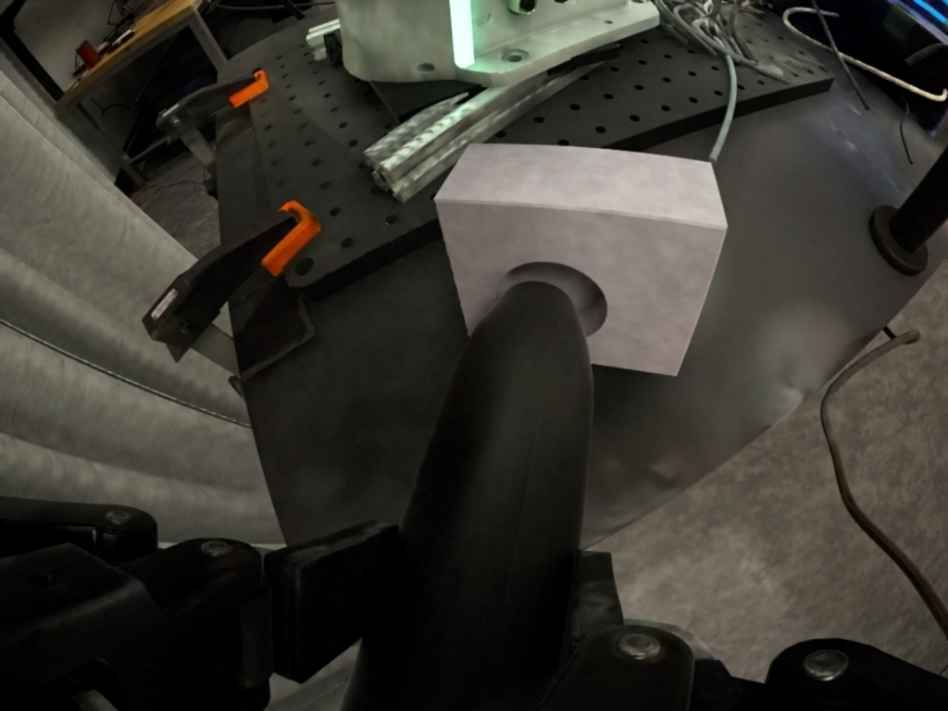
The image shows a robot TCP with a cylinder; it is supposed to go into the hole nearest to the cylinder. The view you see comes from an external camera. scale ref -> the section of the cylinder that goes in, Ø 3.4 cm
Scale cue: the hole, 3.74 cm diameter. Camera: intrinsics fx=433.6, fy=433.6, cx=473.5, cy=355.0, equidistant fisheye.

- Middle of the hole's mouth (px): (551, 305)
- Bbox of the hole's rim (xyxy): [496, 261, 607, 341]
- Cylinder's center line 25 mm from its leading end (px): (526, 367)
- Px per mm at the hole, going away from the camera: 2.1
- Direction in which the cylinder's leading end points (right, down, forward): [0.22, -0.73, 0.65]
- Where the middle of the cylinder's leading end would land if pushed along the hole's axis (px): (539, 304)
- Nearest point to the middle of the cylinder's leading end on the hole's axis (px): (549, 310)
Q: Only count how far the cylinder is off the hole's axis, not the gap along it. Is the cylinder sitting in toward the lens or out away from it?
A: out
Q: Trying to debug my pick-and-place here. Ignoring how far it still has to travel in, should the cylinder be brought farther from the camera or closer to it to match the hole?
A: Closer
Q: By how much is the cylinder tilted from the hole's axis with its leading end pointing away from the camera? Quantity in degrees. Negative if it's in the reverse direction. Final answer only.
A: 8
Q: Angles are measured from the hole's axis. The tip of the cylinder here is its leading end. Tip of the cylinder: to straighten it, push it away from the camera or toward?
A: Toward
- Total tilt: 8 degrees
